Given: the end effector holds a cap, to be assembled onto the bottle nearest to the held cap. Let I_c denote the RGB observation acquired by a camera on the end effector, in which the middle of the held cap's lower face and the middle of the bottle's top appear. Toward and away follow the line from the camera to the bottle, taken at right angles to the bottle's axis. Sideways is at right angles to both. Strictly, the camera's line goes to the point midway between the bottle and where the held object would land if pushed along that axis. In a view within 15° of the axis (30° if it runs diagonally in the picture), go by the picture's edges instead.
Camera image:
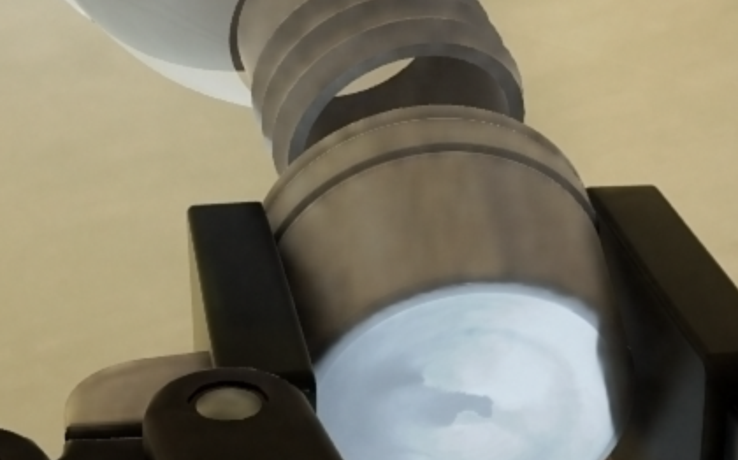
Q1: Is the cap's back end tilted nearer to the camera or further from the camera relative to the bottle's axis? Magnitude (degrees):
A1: nearer, 9°
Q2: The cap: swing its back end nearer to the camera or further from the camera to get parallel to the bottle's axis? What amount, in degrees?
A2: further, 9°
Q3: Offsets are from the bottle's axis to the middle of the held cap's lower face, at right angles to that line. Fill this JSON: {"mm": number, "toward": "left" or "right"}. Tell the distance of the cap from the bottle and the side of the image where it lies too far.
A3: {"mm": 3.3, "toward": "left"}
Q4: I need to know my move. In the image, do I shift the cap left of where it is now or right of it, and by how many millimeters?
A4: Right of it, 3.3 mm
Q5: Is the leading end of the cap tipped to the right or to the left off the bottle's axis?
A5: right
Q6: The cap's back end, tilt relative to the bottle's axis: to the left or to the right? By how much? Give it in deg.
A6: left, 6°
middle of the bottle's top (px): (407, 142)
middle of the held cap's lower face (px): (419, 245)
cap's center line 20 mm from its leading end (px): (458, 388)
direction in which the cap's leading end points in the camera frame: [-0.05, -0.56, 0.83]
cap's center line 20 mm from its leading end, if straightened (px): (491, 402)
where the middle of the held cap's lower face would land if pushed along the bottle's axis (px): (376, 152)
